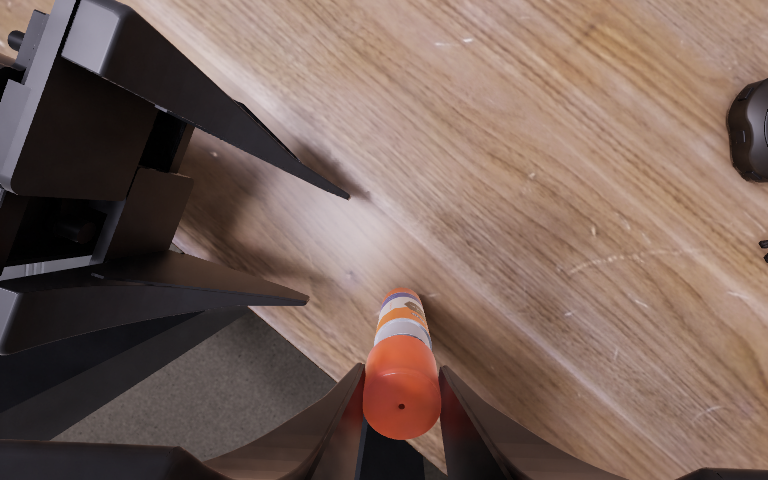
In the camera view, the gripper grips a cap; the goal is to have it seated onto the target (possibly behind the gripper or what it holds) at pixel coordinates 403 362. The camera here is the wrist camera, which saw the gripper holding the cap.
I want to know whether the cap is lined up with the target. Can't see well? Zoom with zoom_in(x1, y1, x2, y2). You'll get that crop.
zoom_in(350, 300, 480, 430)
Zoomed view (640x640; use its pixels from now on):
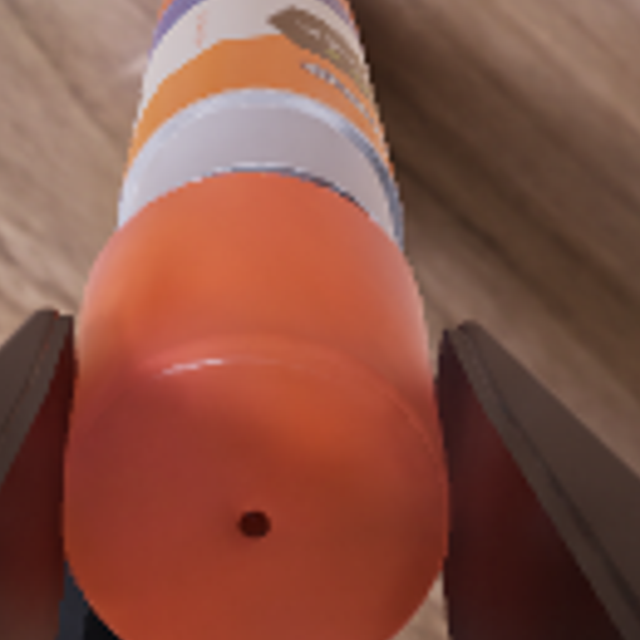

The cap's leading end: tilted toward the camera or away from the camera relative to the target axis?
Toward

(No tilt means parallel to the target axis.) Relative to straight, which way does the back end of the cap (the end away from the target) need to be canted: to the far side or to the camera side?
Camera side

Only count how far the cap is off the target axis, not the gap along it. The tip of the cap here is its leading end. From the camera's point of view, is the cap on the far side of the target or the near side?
The near side

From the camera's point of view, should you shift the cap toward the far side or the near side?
The far side
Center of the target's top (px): (261, 308)
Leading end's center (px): (251, 330)
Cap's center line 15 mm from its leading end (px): (253, 440)
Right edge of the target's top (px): (409, 307)
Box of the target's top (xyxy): [115, 164, 408, 450]
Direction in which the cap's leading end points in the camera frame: [0.04, -0.20, 0.98]
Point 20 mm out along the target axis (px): (263, 412)
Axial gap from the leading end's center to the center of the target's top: 9.3 mm
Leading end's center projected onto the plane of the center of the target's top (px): (251, 287)
